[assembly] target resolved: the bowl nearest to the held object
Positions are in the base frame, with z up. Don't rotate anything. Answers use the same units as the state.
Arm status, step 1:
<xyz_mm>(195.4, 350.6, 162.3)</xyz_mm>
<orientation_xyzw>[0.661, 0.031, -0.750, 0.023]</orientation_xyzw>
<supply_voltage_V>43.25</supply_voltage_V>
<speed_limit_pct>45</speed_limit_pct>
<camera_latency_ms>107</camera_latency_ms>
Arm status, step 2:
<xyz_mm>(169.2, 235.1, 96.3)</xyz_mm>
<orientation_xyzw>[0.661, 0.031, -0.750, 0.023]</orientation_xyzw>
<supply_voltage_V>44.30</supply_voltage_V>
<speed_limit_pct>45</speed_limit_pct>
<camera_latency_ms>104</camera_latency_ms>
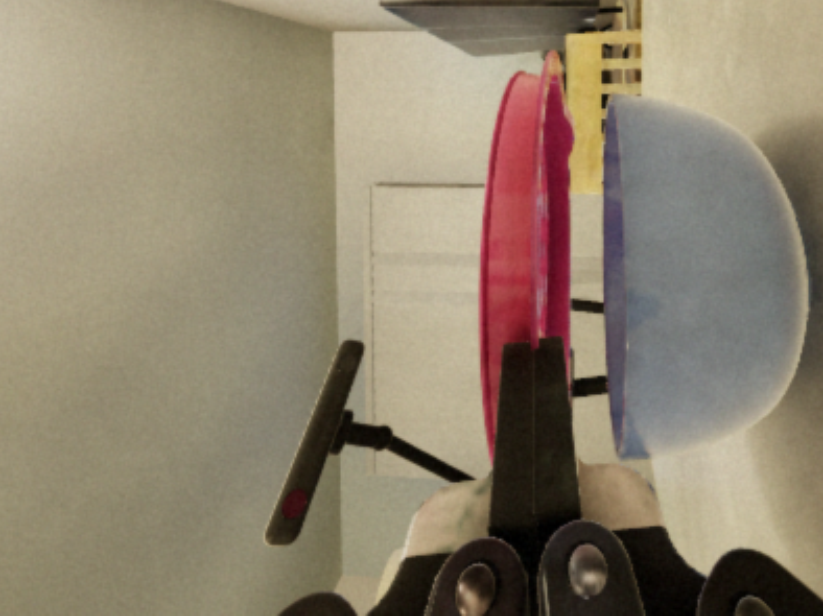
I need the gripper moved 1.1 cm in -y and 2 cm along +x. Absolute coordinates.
(189.2, 224.1, 96.3)

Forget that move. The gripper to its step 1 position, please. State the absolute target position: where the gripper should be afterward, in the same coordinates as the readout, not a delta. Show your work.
Now at (169.2, 235.1, 96.3)
Move by (26.2, 115.5, 66.0)
x: 169.2 + 26.2 = 195.4
y: 235.1 + 115.5 = 350.6
z: 96.3 + 66.0 = 162.3
Answer: (195.4, 350.6, 162.3)
